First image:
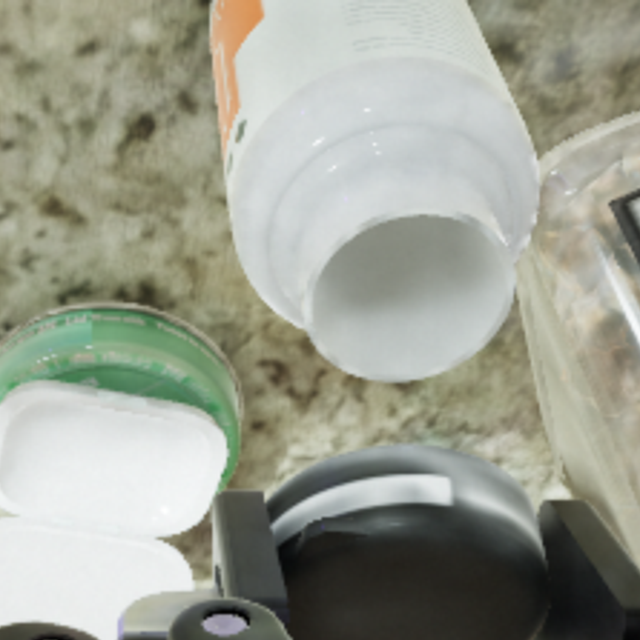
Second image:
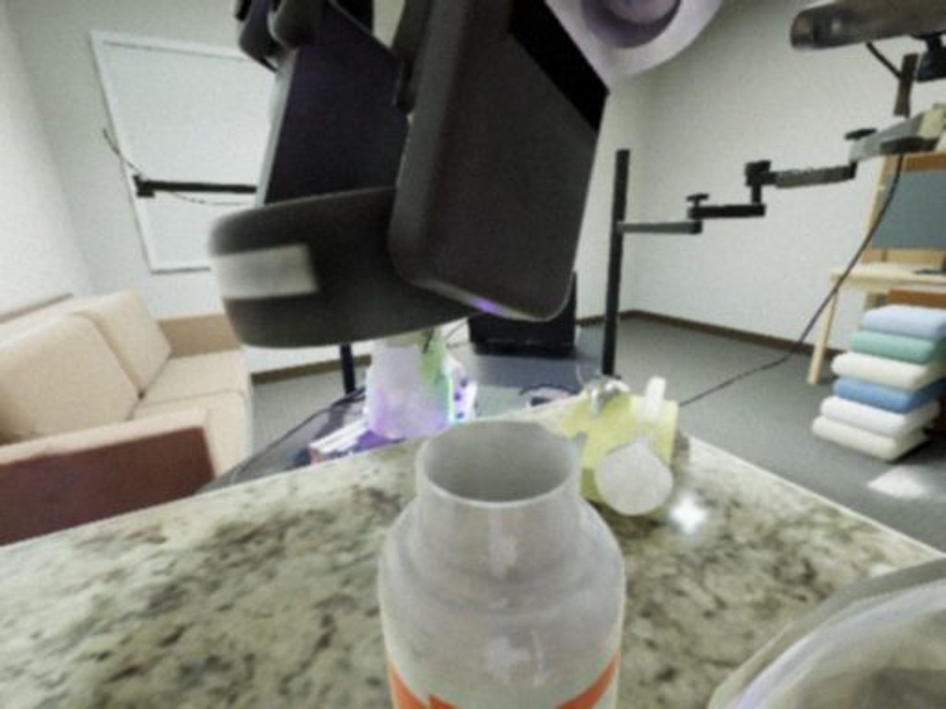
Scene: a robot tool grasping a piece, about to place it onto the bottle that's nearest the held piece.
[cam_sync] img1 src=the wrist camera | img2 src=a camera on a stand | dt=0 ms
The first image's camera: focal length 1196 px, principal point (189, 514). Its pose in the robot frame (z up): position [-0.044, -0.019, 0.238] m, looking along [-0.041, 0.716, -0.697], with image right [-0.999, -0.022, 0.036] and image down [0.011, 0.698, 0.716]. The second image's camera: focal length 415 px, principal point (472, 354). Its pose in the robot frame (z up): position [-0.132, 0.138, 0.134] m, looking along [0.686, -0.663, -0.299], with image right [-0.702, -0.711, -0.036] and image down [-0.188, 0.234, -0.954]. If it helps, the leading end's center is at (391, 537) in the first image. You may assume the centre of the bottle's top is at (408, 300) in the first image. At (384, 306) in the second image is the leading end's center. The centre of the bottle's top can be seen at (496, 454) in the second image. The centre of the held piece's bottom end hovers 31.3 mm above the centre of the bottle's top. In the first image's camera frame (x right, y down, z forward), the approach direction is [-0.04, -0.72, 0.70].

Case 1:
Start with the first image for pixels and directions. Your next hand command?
Swing the piece's back end 5° to the right and 3° nearer to the camera, pivoting on its leading end. Move the piece 0.0104 m to the right and 0.0162 m nearer to the camera. Then guide it straight on.
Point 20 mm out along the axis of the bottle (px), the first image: (432, 385)
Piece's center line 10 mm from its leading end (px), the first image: (397, 594)
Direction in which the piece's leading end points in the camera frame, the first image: [0.03, -0.77, 0.64]
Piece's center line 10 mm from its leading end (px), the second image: (370, 237)
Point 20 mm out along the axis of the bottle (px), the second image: (494, 355)
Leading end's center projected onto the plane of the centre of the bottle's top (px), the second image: (402, 487)
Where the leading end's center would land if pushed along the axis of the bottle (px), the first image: (361, 395)
